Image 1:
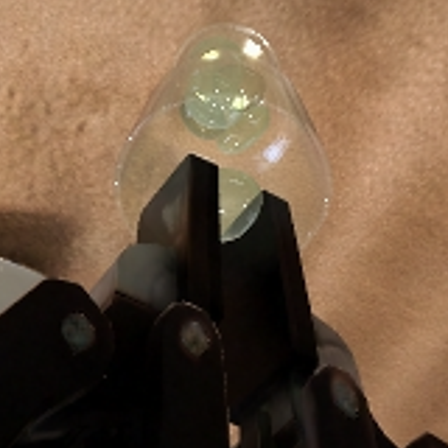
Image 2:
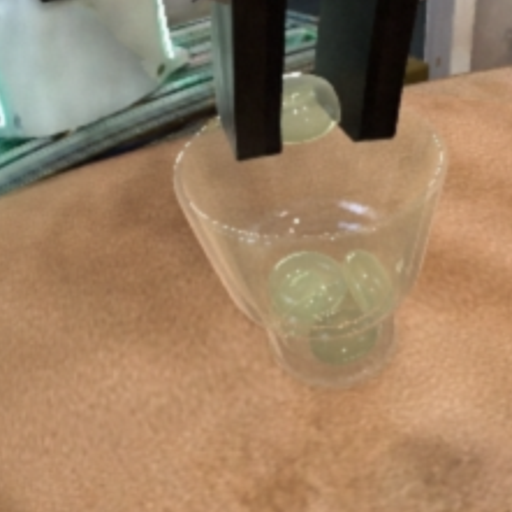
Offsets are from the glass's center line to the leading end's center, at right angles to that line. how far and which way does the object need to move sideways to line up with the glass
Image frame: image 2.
2 mm right

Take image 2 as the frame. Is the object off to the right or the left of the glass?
It's off to the left.

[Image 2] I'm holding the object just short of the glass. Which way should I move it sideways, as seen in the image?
Right.

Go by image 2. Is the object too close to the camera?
No.

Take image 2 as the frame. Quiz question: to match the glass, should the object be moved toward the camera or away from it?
Toward it

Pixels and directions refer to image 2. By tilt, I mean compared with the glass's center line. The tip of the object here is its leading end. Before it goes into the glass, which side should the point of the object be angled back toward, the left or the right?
It should be angled back toward the right.

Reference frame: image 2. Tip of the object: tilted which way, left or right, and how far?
2.8° to the left

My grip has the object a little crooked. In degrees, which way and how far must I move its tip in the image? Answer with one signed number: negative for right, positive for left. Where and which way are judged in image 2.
-2.8°
